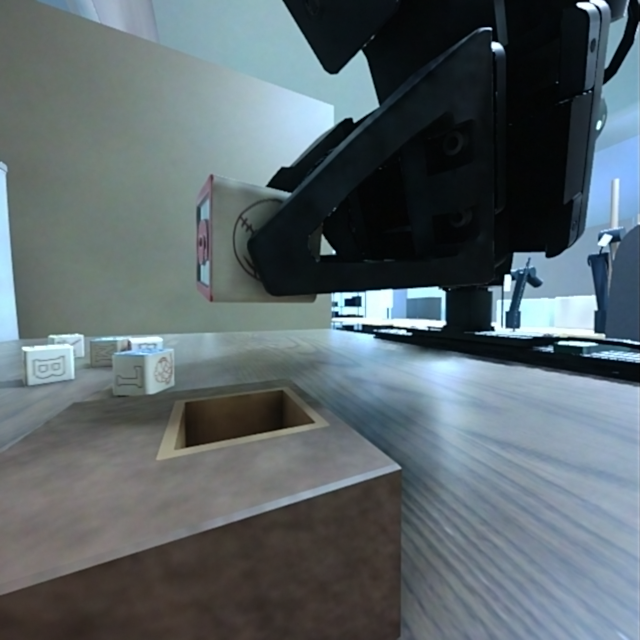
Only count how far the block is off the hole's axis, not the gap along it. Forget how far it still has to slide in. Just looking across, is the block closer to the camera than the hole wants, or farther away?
farther away

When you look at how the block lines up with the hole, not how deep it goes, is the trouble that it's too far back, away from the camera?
Yes

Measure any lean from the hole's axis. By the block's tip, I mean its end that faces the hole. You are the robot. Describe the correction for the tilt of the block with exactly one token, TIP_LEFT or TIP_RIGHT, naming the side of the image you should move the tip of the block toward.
TIP_RIGHT

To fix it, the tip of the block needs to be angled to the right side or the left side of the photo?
It needs to be angled to the right side.

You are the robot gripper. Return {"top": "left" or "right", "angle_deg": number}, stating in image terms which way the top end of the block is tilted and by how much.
{"top": "right", "angle_deg": 2.5}

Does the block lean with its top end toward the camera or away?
toward

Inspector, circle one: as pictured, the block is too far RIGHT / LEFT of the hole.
Right

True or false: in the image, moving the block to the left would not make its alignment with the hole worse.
True
